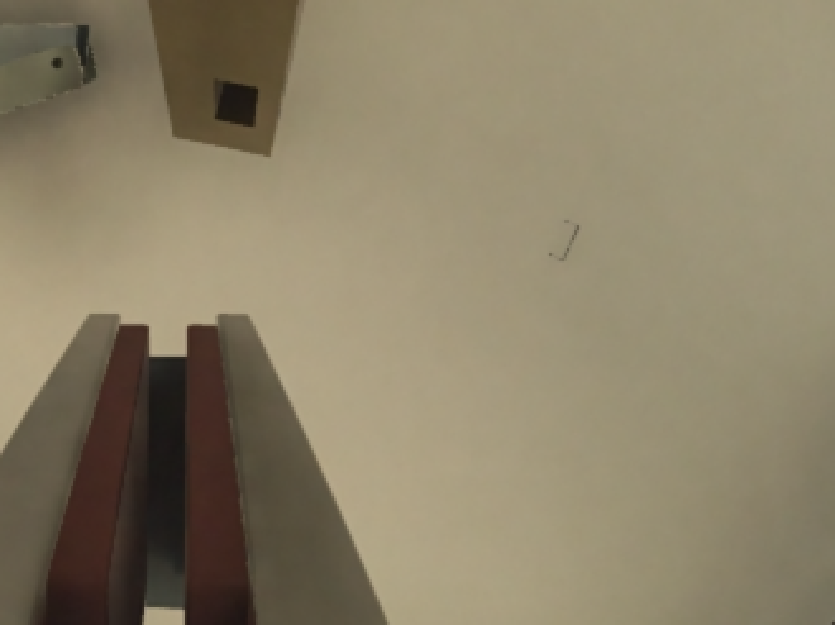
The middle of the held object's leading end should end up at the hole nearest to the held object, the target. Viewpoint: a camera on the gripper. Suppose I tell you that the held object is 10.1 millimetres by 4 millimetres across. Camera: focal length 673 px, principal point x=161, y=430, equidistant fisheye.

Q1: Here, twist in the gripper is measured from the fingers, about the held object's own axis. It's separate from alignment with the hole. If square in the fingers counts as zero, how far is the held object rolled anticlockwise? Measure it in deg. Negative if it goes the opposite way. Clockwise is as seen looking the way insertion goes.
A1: 7.3
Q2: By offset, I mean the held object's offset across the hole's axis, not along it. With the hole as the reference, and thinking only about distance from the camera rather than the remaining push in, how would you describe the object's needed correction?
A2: Further from the camera
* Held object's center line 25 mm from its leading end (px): x=171, y=586
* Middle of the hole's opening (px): x=235, y=104
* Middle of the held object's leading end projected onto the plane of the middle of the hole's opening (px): x=239, y=87
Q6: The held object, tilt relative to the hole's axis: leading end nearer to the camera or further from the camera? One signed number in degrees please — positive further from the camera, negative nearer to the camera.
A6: -1.3
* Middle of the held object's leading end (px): x=173, y=358
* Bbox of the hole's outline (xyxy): [213, 78, 258, 127]
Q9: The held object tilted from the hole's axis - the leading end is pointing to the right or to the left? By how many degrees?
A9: Left, 13.1°
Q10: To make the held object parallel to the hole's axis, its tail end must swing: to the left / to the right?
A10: Left
